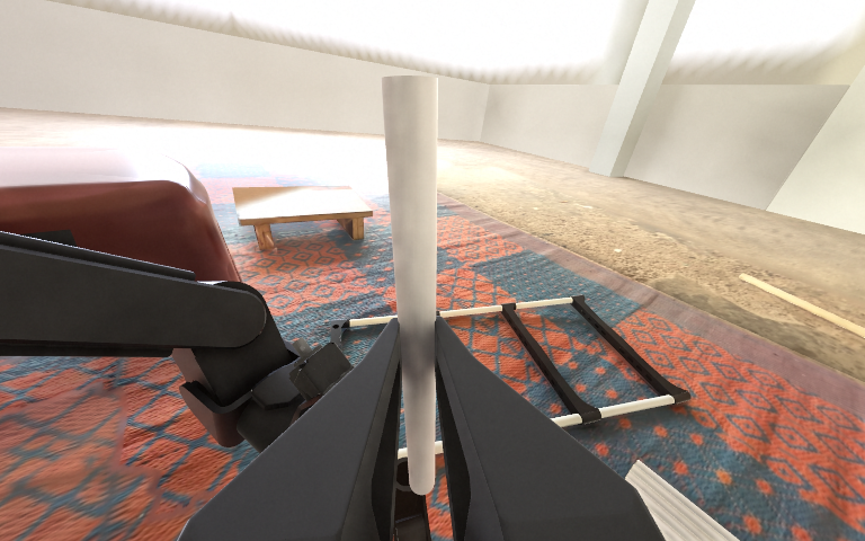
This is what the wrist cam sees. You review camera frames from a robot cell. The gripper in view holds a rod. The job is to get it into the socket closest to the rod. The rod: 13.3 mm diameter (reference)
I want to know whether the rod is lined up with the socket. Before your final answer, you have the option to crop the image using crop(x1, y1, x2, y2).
crop(350, 371, 520, 541)
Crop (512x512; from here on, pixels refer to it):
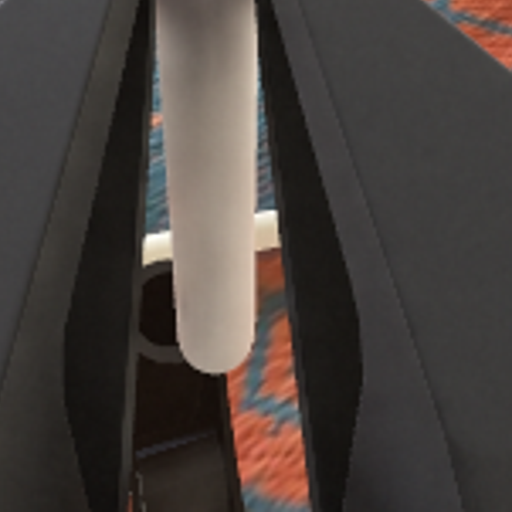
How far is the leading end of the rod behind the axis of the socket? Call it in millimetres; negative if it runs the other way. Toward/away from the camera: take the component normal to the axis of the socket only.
-13.1
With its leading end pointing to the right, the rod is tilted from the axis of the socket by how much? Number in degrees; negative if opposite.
6
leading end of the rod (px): [216, 329]
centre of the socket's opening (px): [167, 308]
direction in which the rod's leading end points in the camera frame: [0.00, 0.88, 0.48]
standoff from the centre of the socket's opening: 22.6 mm
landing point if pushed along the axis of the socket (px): [204, 393]
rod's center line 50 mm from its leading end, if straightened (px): [247, 151]
